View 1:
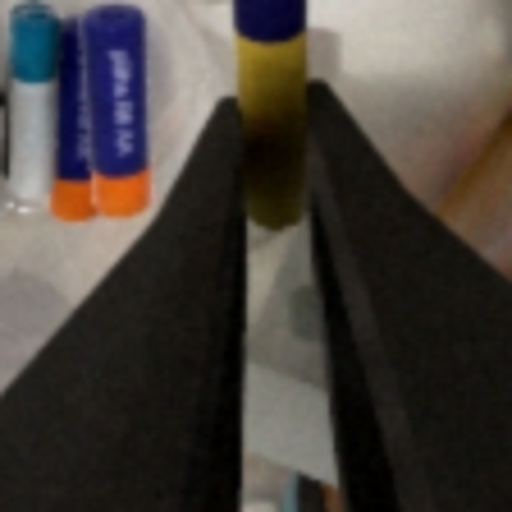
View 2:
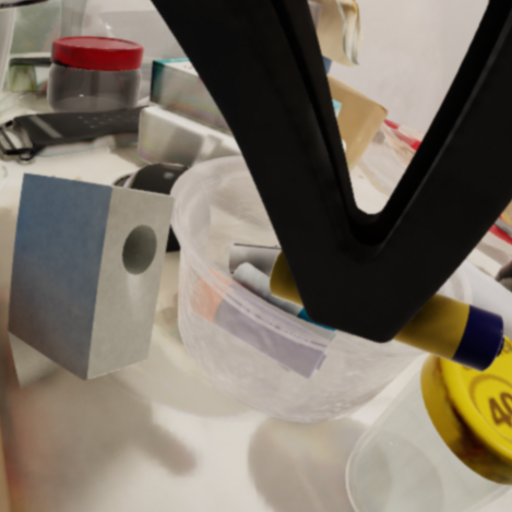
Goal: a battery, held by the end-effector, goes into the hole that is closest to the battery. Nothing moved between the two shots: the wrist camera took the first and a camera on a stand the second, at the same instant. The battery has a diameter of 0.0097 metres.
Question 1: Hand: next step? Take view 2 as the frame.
Swing the battery's tail end 3 deg up in the image and 2 deg closer to the camera, pivoting on its leading end. Shift the battery 3 mm down in the image and 5 mm closer to the camera. Then slide it straight in.
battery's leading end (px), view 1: (276, 207)
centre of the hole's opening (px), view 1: (314, 313)
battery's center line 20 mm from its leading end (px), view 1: (273, 105)
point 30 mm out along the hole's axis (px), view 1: (316, 197)
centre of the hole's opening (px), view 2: (140, 249)
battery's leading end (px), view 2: (279, 269)
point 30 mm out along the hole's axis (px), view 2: (273, 288)
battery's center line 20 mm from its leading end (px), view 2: (383, 305)
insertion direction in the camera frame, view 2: [-0.81, -0.23, 0.53]
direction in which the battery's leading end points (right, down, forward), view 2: [-0.82, -0.29, 0.50]
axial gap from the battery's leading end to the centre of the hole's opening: 28 mm
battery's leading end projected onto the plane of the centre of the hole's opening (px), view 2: (158, 238)
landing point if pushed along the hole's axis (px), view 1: (278, 315)
